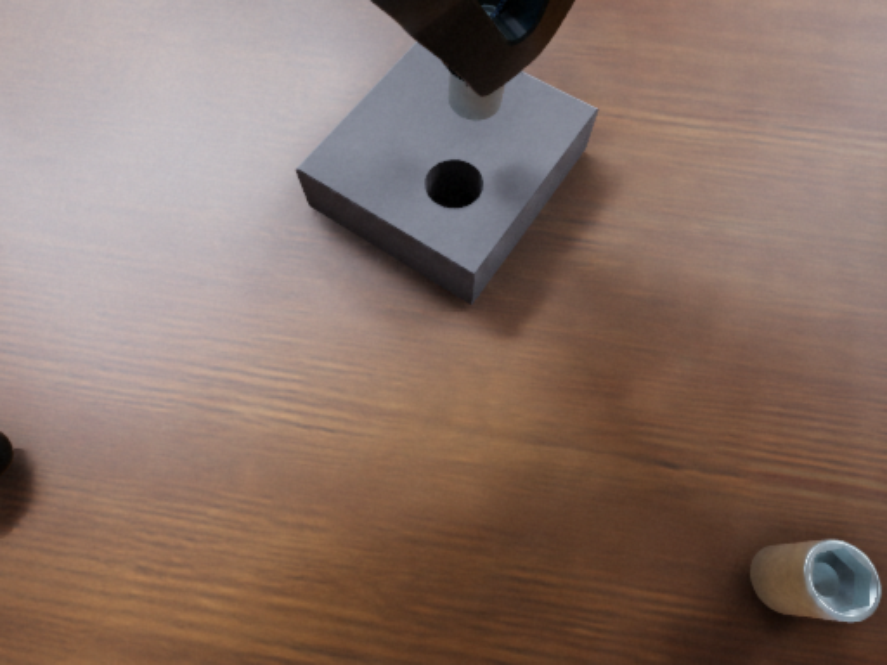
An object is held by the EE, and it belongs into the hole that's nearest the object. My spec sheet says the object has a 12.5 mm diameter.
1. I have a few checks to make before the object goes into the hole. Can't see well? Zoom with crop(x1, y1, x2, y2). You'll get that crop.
crop(340, 30, 570, 260)
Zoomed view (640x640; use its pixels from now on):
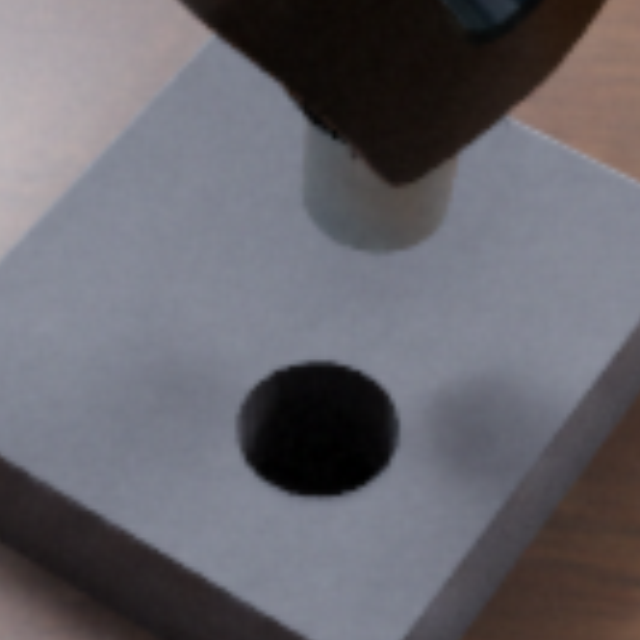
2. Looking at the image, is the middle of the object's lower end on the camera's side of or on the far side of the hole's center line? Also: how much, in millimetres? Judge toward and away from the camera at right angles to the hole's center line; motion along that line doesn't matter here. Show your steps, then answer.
Leading end at [375, 196], hole at [317, 428]
Gap along the axis ≈ 16.4 mm
Pushed straight in, it lands at [367, 328]
Its miss has a component of 101.0 px away from the camera
Scale that way ≈ 8.92 px/mm
Offset = 101.0 / 8.92 = 11.3 mm
Answer: far side, 11.3 mm
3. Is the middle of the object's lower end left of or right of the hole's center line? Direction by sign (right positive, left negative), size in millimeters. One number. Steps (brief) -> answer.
Leading end at [375, 196], hole at [317, 428]
Gap along the axis ≈ 16.4 mm
Pushed straight in, it lands at [367, 328]
Its miss has a component of 45.4 px right
Scale that way ≈ 10.91 px/mm
Offset = 45.4 / 10.91 = 4.2 mm
Answer: 4.2
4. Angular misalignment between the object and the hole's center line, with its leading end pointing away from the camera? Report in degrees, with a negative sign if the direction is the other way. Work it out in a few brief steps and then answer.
If it were straight, the object would be seen about 44° from end-on
It's seen about 42° from end-on
Its tail end leans 44 - 42 = 2° towards the camera, so its leading end points away from the camera
Answer: 2
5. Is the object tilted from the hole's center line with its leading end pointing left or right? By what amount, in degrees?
left, 3°
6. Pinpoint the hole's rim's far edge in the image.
[320, 361]
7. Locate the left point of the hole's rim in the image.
[236, 425]
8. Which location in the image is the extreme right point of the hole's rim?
[399, 431]
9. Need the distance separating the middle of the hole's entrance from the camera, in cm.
14.8 cm
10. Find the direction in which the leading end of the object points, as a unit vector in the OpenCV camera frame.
[-0.05, 0.33, 0.94]
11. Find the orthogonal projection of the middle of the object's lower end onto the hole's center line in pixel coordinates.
[320, 303]
